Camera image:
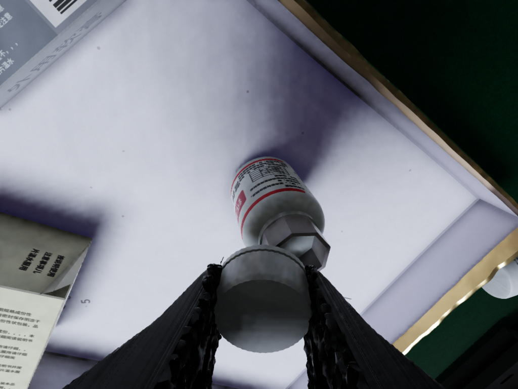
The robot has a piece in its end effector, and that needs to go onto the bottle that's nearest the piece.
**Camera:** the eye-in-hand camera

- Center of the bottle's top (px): [299, 258]
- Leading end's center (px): [263, 282]
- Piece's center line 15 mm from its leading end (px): [262, 317]
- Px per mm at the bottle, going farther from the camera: 2.0
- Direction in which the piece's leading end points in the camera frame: [0.03, -0.40, 0.92]
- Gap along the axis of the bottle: 9 mm
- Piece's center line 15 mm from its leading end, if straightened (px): [274, 320]
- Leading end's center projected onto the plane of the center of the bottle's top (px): [257, 264]
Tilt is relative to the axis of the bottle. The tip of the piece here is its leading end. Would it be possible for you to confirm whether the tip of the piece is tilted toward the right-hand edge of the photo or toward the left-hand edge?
It is tilted toward the right-hand edge.
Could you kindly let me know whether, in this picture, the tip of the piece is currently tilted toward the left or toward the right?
The tip is tilted toward the right.
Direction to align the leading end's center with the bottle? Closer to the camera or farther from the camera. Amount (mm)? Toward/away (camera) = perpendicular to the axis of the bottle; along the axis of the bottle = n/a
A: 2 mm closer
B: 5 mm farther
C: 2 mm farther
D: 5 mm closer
B
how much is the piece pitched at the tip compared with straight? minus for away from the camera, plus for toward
-9°
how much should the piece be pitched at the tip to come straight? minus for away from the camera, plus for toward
+9°
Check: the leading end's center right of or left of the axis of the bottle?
Left
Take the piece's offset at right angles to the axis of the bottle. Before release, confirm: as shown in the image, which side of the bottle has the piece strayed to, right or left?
Left
